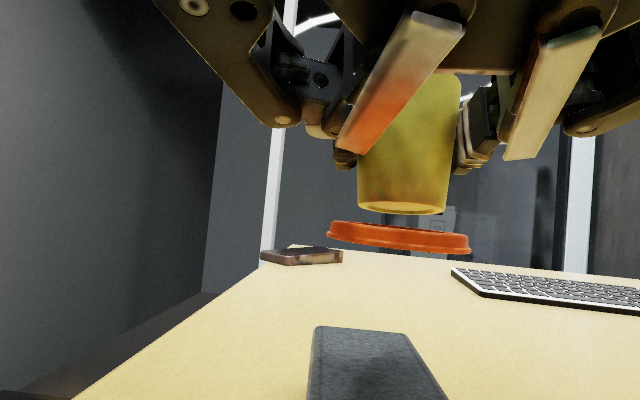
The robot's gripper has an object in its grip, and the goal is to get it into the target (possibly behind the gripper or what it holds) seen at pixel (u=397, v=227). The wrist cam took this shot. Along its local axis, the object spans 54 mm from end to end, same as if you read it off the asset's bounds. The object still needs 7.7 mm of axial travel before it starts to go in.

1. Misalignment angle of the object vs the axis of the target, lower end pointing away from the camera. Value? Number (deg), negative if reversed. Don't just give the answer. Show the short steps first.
If it were straight, the object would be seen about 92° from end-on
It's seen about 99° from end-on
Its back end leans 99 - 92 = 7° away from the camera, so its lower end points toward the camera
Answer: -7
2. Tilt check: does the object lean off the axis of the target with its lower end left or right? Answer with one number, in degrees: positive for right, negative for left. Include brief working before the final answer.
Lower end at (400, 208)
30 mm back along its center line: (404, 141)
If it were straight, that would be at (406, 139)
The difference has a component of 1.8 px left
At about 2.37 px/mm, that's 1.8 / 2.37 = 0.8 mm
Its back end leans asin(0.8 / 30) = 2° that way, so its lower end points right
Answer: +2
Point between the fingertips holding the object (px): (400, 153)
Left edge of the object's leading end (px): (357, 206)
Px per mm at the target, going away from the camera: 0.1
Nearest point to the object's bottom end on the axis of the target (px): (399, 207)
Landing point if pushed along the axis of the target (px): (398, 226)
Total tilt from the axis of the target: 7°
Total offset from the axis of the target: 19.3 mm
